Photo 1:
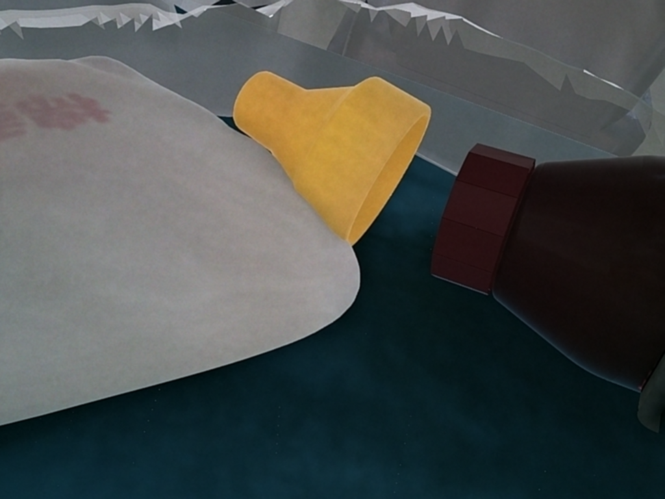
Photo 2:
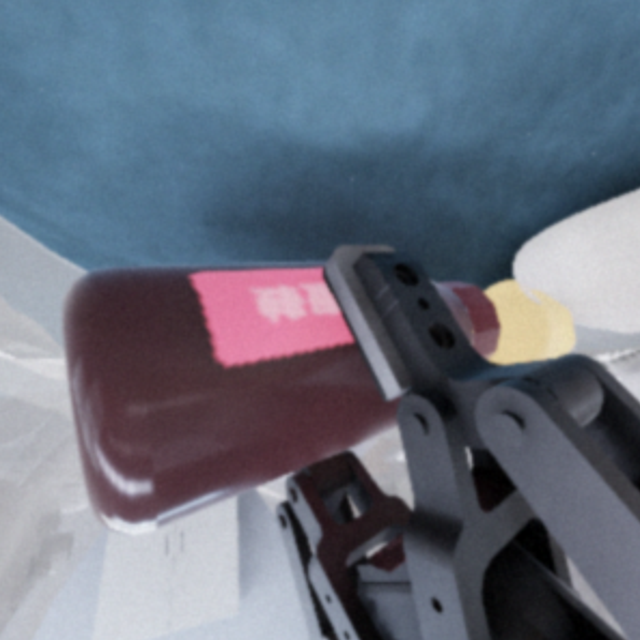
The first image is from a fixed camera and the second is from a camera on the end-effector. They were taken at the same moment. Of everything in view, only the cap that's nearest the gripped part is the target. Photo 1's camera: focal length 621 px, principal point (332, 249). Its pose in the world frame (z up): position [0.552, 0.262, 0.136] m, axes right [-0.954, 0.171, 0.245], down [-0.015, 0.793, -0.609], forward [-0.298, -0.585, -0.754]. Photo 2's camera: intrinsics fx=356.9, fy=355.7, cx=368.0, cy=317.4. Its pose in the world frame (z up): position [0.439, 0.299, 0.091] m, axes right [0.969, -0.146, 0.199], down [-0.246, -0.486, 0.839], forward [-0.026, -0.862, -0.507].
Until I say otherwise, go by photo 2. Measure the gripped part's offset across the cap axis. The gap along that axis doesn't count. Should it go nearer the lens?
Yes
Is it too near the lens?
No
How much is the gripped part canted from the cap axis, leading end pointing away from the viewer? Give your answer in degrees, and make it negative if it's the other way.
7
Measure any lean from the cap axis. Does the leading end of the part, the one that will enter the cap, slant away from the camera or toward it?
away
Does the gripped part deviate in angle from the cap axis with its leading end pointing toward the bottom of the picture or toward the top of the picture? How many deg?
up, 13°
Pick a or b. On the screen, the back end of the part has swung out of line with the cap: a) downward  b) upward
a
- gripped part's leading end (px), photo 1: (455, 211)
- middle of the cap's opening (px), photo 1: (388, 181)
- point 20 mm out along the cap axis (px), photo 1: (454, 221)
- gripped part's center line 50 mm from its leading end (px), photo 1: (652, 274)
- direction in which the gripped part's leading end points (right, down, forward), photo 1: [-0.90, -0.32, 0.31]
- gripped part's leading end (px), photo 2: (460, 325)
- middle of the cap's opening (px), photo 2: (503, 328)
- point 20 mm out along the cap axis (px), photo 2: (472, 323)
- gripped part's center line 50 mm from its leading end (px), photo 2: (367, 345)
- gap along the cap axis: 18.7 mm
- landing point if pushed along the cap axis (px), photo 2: (489, 330)
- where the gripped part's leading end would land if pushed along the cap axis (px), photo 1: (395, 175)
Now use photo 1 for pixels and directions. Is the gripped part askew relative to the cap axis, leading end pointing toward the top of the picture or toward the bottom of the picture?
down
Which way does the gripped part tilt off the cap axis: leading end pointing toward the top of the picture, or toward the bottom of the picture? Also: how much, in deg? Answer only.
down, 13°
